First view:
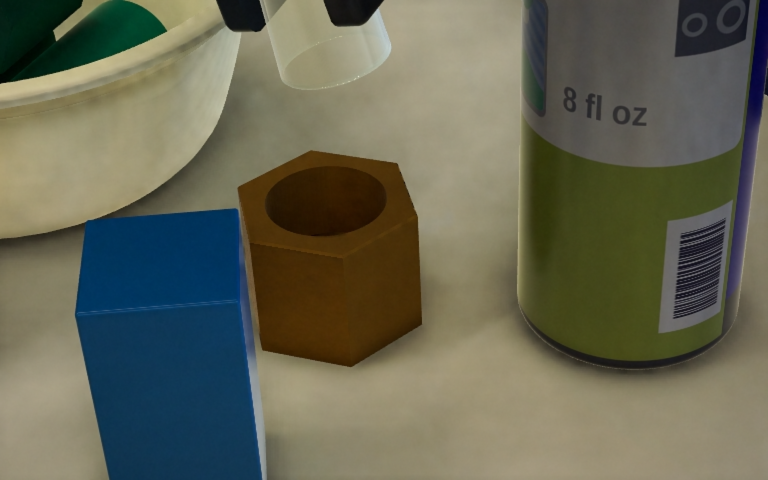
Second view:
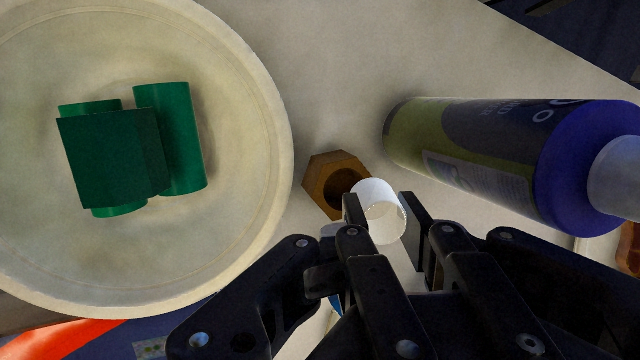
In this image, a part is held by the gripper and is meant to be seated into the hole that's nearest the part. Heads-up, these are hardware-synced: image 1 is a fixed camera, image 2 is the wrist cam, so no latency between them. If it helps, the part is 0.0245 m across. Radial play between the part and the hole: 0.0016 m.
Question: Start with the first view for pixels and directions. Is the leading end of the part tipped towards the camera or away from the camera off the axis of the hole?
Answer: Towards
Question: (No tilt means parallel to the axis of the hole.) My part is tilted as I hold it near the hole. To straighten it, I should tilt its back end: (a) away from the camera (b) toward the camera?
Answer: b
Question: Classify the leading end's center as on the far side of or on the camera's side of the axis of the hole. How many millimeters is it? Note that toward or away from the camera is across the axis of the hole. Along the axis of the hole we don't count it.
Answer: Far side, 1 mm
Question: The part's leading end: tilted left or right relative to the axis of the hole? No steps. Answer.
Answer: Right
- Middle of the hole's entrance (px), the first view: [325, 200]
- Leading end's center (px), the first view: [335, 61]
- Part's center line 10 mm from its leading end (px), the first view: [323, 19]
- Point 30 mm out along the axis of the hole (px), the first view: [316, 85]
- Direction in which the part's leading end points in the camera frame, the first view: [0.25, 0.82, 0.51]
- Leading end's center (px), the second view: [371, 199]
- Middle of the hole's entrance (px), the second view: [344, 189]
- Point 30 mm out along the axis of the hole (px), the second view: [362, 204]
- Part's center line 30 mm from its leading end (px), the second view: [383, 222]
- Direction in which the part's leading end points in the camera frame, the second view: [-0.04, -0.28, 0.96]
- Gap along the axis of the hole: 35 mm
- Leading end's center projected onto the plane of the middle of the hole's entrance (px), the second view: [349, 183]
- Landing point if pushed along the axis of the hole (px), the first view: [345, 194]
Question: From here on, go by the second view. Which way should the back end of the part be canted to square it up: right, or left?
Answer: It should be canted right.
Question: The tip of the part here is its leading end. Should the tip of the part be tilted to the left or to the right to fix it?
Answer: The tip should be tilted to the left.
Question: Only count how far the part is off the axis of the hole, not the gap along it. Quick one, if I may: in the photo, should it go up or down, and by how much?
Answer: Down, 4 mm
